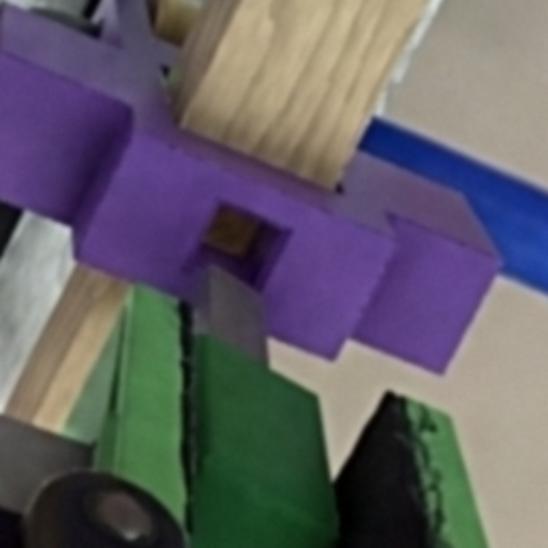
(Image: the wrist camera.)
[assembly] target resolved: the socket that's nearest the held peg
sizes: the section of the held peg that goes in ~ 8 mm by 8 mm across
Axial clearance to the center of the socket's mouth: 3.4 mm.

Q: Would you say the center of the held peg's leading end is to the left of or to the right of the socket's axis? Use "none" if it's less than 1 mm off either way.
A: left

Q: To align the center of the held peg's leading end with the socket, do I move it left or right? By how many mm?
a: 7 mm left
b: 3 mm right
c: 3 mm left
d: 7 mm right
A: b

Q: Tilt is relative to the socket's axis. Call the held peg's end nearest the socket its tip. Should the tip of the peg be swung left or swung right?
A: It should be swung left.

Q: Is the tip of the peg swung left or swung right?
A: It's swung right.

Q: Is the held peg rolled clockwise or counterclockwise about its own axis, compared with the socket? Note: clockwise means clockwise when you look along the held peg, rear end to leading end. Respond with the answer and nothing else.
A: clockwise

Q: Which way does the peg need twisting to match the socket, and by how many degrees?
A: Counterclockwise, 6.6°

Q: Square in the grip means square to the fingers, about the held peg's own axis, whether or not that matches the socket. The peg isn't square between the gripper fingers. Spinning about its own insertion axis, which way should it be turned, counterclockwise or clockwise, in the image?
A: counterclockwise

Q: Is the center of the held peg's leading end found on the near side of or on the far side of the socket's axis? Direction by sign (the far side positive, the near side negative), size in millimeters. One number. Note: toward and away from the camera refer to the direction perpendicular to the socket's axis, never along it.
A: 3

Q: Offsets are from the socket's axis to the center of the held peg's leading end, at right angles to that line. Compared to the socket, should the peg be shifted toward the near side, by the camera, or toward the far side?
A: Toward the near side, 3 mm.
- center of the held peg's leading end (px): (217, 289)
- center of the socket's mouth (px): (236, 250)
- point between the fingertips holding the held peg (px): (249, 432)
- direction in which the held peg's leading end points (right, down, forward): [-0.02, -0.22, 0.97]
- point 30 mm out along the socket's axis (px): (270, 374)
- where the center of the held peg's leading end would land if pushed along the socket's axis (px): (214, 277)
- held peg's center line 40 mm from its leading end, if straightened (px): (261, 477)
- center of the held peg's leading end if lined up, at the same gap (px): (240, 262)
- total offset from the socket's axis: 4 mm
